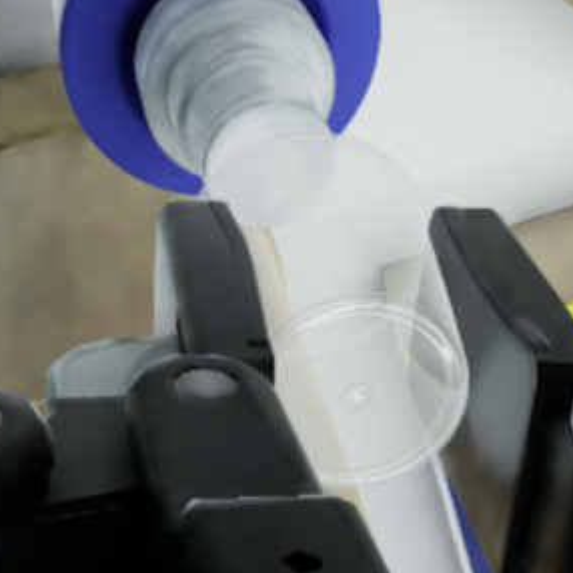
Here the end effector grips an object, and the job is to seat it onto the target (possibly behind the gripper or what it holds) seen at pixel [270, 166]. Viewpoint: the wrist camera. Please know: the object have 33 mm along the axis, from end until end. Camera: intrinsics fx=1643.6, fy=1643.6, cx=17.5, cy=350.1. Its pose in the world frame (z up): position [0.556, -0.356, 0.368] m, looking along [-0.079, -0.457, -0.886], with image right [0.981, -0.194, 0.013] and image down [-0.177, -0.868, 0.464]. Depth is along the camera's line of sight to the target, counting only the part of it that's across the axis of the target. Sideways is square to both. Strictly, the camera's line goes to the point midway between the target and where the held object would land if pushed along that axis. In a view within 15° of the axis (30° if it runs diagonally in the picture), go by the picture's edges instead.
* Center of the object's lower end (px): (303, 247)
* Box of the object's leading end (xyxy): [180, 130, 427, 355]
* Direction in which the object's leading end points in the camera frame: [0.00, -0.48, 0.88]
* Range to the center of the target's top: 21.5 cm
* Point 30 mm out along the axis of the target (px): (310, 264)

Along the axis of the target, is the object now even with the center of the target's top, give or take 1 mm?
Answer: No
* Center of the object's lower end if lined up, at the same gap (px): (310, 265)
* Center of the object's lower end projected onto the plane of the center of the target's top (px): (264, 150)
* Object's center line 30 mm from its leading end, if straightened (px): (356, 375)

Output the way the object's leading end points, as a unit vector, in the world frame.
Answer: [0.02, 0.02, -1.00]

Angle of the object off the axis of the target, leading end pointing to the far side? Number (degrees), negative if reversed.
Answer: -1

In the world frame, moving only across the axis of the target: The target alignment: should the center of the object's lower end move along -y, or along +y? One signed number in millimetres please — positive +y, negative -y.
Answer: -2

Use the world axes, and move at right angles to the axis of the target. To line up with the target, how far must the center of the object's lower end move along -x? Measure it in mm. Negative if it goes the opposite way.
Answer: -1

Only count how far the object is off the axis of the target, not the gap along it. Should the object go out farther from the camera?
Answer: Yes

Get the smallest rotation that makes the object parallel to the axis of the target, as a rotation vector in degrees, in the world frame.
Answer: [-1, 1, 0]

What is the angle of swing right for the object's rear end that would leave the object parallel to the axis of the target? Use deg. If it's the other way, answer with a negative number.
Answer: 1

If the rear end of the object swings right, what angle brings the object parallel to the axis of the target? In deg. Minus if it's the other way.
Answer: 1
